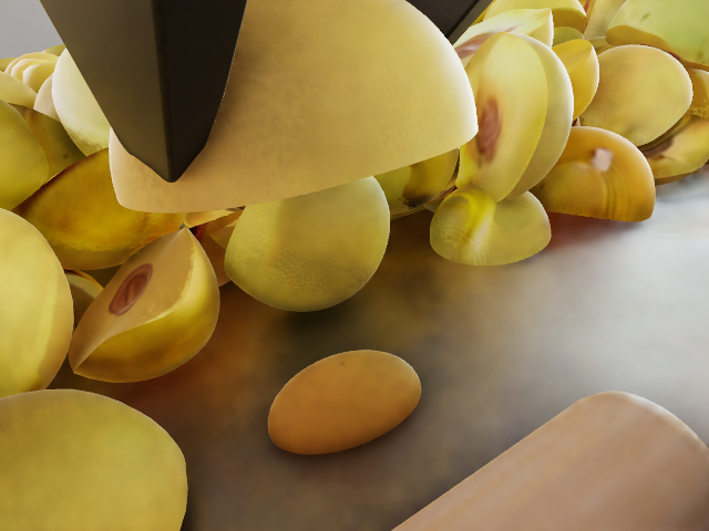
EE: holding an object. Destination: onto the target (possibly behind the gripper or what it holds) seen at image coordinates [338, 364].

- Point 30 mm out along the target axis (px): [315, 256]

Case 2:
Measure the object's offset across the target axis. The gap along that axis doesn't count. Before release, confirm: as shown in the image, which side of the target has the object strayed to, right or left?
Right

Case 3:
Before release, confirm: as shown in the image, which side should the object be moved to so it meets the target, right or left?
Left
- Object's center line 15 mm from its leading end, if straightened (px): [289, 70]
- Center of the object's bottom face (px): [305, 151]

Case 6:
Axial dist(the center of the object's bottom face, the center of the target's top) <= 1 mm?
No
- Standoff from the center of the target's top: 52.8 mm

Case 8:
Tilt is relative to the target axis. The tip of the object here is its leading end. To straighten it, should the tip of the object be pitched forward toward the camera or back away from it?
The tip should be pitched forward toward the camera.
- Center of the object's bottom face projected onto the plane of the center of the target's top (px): [347, 363]
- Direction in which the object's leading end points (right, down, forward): [0.17, 0.87, 0.46]

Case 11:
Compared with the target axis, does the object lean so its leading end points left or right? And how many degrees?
1° right
